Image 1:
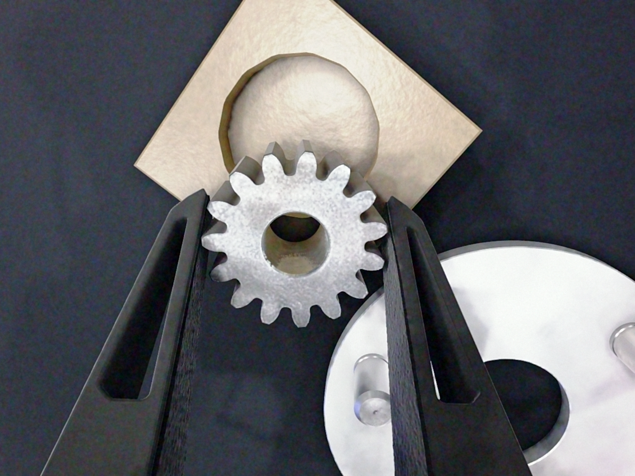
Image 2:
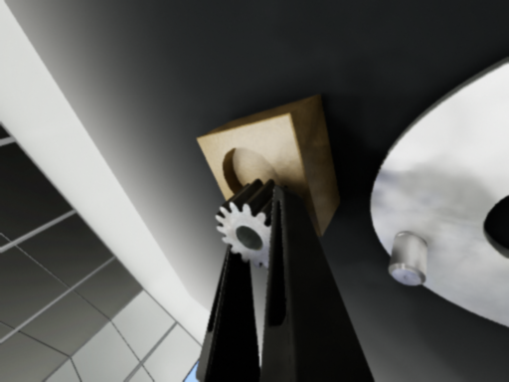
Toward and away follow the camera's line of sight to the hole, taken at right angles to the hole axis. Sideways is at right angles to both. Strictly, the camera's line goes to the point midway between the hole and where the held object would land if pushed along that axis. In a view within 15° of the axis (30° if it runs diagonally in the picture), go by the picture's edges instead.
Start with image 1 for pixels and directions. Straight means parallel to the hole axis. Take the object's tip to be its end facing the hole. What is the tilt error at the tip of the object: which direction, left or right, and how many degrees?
Left, 7°
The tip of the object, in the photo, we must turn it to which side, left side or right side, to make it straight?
right
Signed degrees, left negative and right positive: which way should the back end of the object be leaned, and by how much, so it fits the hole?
-7°
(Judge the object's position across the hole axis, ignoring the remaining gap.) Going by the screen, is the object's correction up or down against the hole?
The correction is up on the screen.
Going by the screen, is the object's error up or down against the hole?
The error is down on the screen.
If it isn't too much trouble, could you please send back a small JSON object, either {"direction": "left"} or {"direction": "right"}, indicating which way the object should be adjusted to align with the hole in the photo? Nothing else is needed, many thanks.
{"direction": "right"}
